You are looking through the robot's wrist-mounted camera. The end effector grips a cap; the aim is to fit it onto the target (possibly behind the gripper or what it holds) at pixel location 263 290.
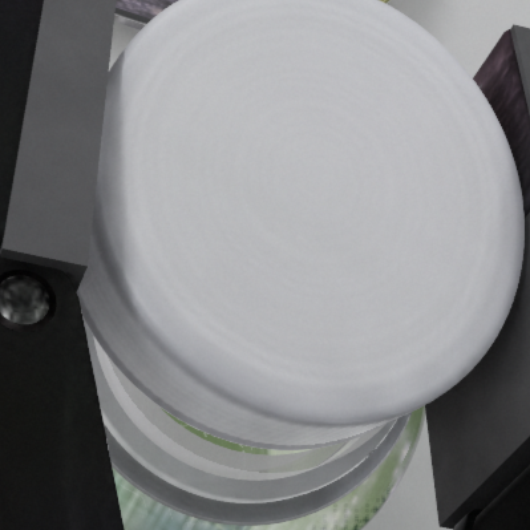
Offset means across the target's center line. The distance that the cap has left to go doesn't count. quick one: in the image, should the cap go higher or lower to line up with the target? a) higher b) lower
b
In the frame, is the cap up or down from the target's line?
It's up from the line in the frame.
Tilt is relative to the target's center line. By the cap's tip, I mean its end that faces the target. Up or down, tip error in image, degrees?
Down 1.9°
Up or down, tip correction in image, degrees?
Up 1.9°
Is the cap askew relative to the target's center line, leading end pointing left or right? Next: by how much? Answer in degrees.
left, 9.5°
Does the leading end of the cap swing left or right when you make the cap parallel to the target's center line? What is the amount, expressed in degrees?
right, 9.5°
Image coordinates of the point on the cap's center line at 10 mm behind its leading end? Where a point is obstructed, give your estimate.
[308, 184]
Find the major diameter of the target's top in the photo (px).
350 px
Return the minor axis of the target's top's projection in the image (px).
328 px
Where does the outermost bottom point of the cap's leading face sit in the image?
[283, 450]
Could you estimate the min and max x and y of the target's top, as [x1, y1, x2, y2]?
[94, 128, 431, 474]
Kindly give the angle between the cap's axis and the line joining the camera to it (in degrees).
25.3°
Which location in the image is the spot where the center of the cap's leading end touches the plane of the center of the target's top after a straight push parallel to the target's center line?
[240, 265]
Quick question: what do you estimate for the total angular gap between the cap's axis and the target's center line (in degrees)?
9.7°
